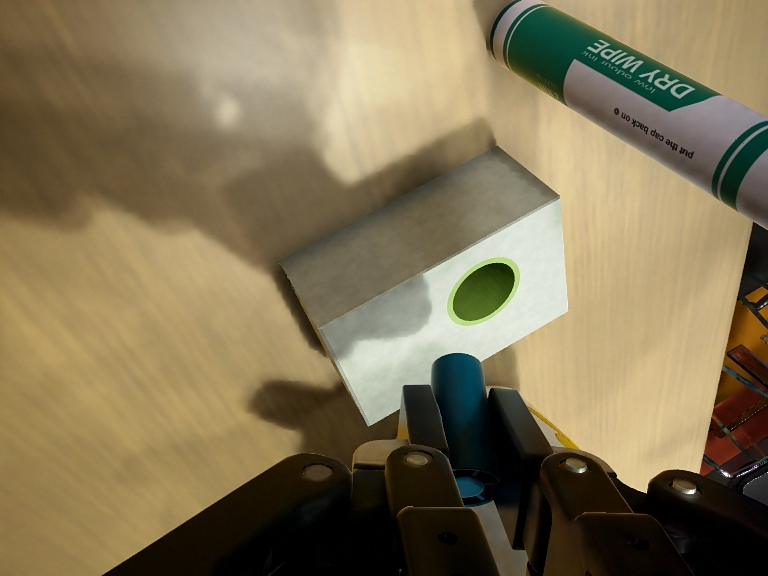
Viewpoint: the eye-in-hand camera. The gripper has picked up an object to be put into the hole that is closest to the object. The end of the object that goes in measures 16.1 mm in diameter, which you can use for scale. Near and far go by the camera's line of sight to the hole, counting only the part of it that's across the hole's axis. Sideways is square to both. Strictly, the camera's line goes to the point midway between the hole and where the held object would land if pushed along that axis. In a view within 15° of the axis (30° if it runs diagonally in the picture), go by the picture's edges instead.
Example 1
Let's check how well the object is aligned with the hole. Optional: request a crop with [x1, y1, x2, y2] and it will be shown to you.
[290, 236, 630, 576]
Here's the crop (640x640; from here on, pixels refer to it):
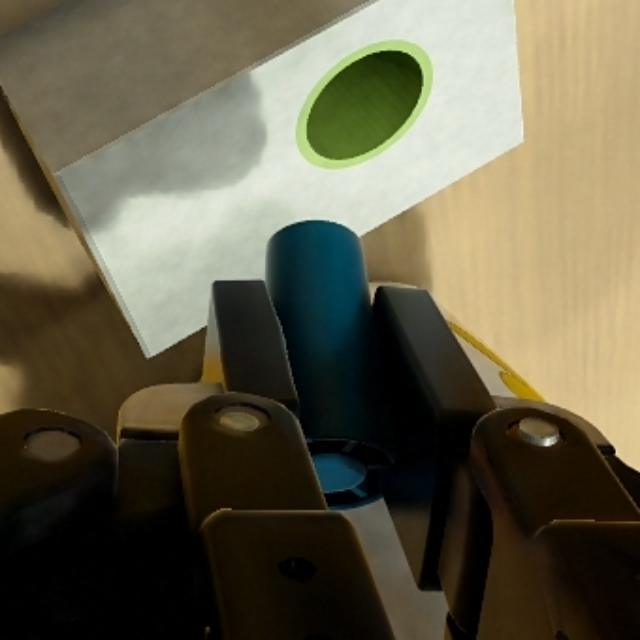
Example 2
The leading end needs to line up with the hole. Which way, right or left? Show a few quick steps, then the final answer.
Leading end at [313, 249], hole at [365, 106]
Gap along the axis ≈ 17.1 mm
Pushed straight in, it lands at [256, 173]
Its miss has a component of 126.8 px left
Scale that way ≈ 6.57 px/mm
Offset = 126.8 / 6.57 = 19.3 mm
Answer: Right
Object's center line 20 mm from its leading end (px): [321, 369]
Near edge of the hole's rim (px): [339, 71]
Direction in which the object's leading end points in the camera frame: [0.03, -0.70, 0.72]
